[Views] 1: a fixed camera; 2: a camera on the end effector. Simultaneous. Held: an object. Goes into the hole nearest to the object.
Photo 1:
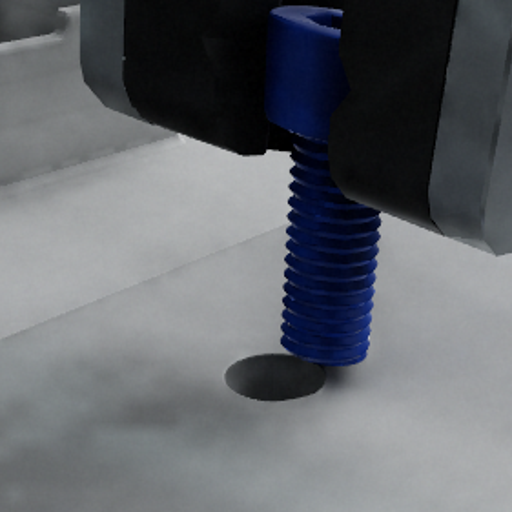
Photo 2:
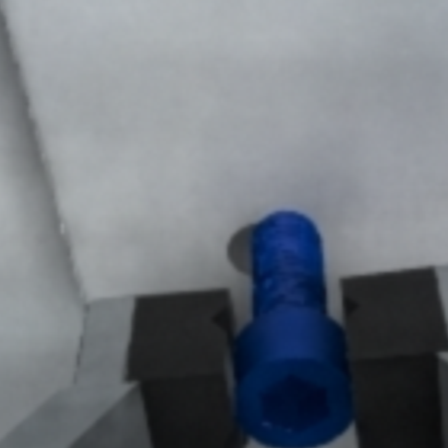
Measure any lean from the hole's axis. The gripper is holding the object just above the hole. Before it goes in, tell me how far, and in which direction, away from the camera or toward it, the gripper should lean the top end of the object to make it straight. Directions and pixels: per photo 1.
4 degrees, toward the camera

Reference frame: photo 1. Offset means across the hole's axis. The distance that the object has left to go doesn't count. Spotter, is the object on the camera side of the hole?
No

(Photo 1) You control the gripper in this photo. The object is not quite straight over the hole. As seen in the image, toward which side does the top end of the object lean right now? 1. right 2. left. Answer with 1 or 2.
1

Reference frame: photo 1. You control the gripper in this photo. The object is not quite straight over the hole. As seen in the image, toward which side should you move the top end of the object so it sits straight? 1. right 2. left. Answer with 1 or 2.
2

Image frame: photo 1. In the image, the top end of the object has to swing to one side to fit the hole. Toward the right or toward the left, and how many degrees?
Toward the left, 5°

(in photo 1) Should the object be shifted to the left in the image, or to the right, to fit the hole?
It should be shifted to the left.

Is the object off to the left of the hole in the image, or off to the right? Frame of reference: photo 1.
It's off to the right.
